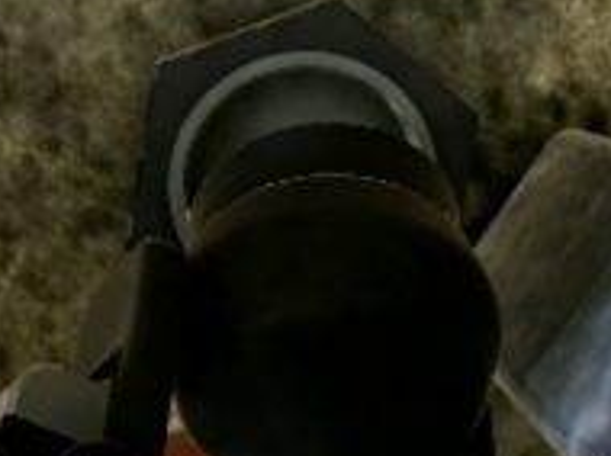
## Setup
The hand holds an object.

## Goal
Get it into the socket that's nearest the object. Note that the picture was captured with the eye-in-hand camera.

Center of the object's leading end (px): (324, 233)
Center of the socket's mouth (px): (305, 186)
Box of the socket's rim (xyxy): [183, 66, 423, 301]
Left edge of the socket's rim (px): (182, 187)
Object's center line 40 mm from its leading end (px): (332, 404)
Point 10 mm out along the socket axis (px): (310, 195)

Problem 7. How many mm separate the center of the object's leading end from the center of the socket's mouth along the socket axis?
Can't tell exactly from nearly end-on: probably 15 to 35 mm. A side view would help.
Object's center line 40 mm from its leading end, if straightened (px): (362, 299)
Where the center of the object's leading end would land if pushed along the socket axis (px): (308, 205)

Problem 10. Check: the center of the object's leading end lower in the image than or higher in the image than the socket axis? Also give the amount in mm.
Lower, 3.9 mm

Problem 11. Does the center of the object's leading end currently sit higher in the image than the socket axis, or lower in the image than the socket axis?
Lower

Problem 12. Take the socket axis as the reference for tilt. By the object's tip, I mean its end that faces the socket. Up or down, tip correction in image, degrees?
Down 26°

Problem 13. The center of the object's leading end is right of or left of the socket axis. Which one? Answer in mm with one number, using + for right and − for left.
+0.7
